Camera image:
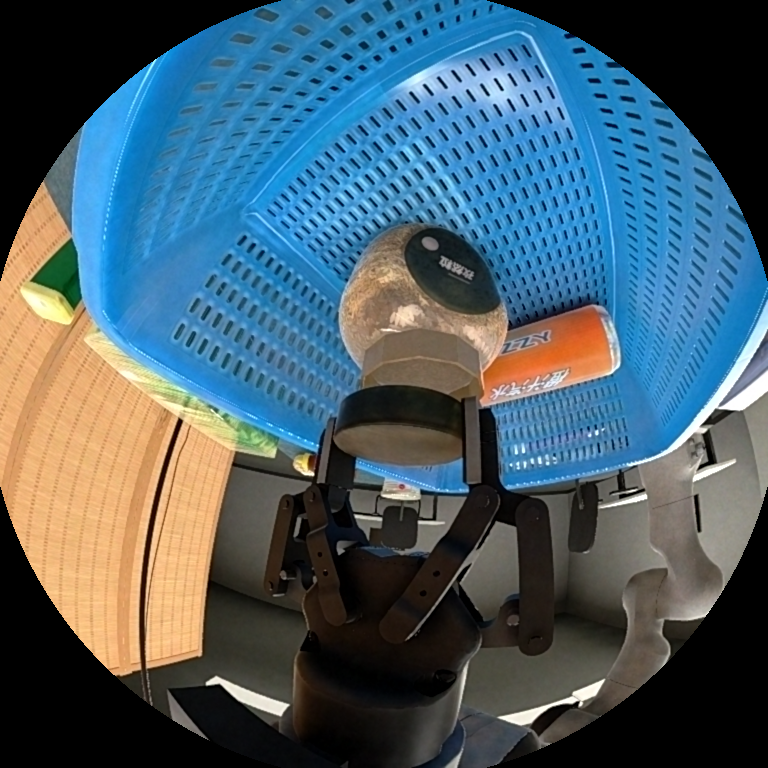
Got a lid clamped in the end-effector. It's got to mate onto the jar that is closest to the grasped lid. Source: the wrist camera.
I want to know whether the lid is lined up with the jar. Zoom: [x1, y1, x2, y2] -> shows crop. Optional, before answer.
[300, 280, 520, 500]
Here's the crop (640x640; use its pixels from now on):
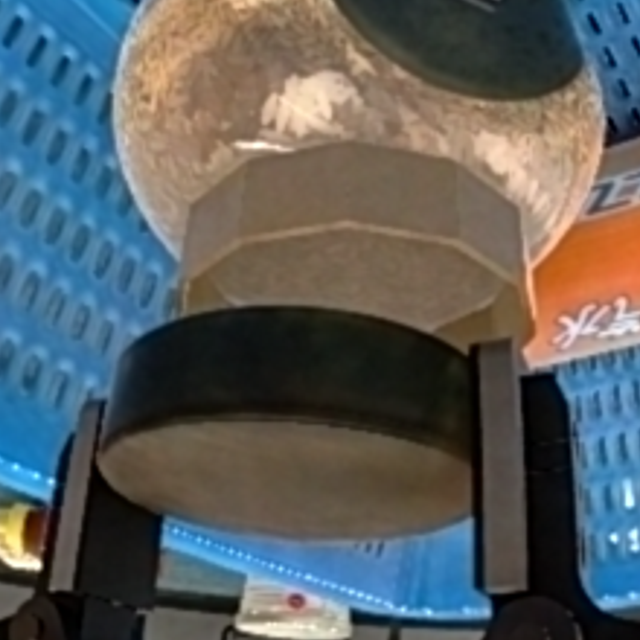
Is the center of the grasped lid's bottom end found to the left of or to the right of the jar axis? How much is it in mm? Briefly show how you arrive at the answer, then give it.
Leading end at x=302, y=399, jar at x=352, y=332
Gap along the axis ≈ 5.9 mm
Pushed straight on, it lands at x=304, y=369
Its miss has a component of 44.8 px to the left
Scale that way ≈ 5.95 px/mm
Offset = 44.8 / 5.95 = 7.5 mm
=> Left, 7.5 mm
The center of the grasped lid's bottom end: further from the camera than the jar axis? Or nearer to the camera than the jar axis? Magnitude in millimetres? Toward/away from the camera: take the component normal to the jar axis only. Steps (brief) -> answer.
Leading end at x=302, y=399, jar at x=352, y=332
Gap along the axis ≈ 5.9 mm
Pushed straight on, it lands at x=304, y=369
Its miss has a component of 40.0 px further from the camera
Scale that way ≈ 2.72 px/mm
Offset = 40.0 / 2.72 = 14.7 mm
=> Further, 14.7 mm
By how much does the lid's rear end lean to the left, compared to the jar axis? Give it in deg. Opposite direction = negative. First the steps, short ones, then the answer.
Leading end at x=302, y=399
10 mm back along its center line: x=298, y=453
If it were straight, that would be at x=298, y=454
The difference has a component of 0.0 px to the left
At about 5.96 px/mm, that's 0.0 / 5.96 = 0.0 mm
Its rear end leans asin(0.0 / 10) = 0° that way
=> 0
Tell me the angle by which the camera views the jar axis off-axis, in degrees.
61 degrees
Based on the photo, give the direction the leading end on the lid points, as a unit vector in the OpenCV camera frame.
[0.10, -0.85, 0.51]
